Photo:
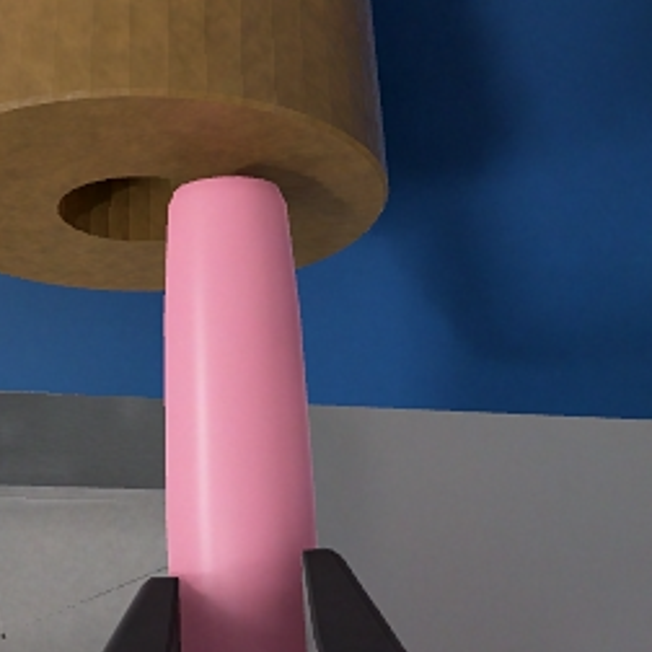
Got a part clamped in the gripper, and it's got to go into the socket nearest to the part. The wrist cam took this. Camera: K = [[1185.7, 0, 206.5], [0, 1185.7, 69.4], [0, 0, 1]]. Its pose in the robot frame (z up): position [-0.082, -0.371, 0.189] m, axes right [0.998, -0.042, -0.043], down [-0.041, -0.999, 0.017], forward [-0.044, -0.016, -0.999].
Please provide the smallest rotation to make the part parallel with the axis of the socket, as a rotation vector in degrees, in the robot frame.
[-8, 0, -1]
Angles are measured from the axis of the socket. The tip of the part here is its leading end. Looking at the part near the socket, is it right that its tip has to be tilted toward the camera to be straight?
No
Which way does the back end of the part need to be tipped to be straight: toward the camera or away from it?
The back end needs to be tipped toward the camera.
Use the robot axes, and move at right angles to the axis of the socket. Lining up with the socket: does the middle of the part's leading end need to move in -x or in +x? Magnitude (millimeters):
-x, 10.0 mm
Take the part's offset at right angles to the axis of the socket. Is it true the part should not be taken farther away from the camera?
No
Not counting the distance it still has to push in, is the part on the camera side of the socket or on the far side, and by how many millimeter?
On the camera side, 13.4 mm.
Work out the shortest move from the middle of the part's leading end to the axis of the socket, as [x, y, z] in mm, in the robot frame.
[-10.0, -6.4, -10.9]
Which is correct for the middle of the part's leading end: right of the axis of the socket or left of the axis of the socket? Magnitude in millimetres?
right, 9.0 mm
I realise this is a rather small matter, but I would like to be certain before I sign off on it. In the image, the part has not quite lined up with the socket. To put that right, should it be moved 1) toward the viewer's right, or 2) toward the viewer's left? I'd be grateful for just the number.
2
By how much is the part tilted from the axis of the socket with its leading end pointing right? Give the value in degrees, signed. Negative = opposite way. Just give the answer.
-1
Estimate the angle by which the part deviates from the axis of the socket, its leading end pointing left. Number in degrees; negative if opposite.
1
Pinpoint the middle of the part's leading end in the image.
(226, 191)
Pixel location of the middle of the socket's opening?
(141, 210)
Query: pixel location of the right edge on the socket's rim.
(224, 210)
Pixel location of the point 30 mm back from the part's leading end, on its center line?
(240, 510)
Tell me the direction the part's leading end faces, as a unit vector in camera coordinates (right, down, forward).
[-0.04, -0.93, 0.37]
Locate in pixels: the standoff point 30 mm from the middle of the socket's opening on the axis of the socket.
(137, 491)
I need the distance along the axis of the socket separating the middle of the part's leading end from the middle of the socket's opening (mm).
3.7 mm
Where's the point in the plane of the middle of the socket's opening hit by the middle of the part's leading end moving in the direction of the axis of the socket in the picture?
(225, 158)
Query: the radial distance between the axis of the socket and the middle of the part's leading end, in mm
16.2 mm
